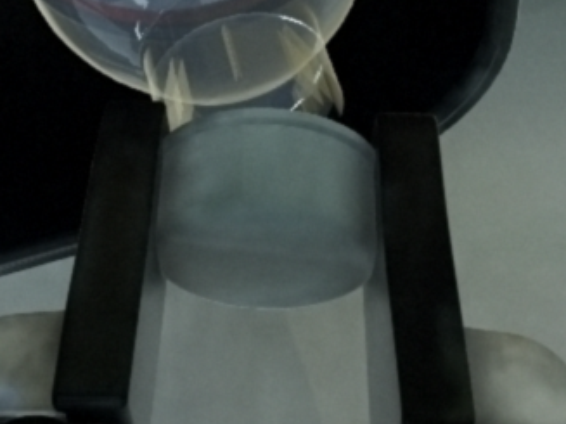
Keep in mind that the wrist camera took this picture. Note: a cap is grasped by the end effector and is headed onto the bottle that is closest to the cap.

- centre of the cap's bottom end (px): (265, 175)
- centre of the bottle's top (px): (253, 125)
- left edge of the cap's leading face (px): (153, 181)
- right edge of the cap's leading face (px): (384, 169)
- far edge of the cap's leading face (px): (281, 231)
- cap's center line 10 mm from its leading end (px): (263, 247)
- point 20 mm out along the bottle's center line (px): (290, 256)
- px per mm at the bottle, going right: 7.4
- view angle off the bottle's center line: 54 degrees
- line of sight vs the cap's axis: 58 degrees
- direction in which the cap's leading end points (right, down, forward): [0.06, -0.79, 0.61]
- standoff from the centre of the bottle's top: 9.4 mm
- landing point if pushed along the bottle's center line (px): (249, 117)
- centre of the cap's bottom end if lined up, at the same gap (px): (270, 183)
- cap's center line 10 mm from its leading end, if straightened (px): (285, 245)
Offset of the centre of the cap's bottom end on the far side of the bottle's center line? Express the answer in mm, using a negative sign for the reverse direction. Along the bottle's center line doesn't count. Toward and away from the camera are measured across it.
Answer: -2.0
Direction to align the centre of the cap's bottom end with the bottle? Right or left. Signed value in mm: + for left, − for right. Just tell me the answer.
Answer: -0.2
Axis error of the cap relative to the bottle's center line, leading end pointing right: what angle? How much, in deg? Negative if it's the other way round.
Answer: 15
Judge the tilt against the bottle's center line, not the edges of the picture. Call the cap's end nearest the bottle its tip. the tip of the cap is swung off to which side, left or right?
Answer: right
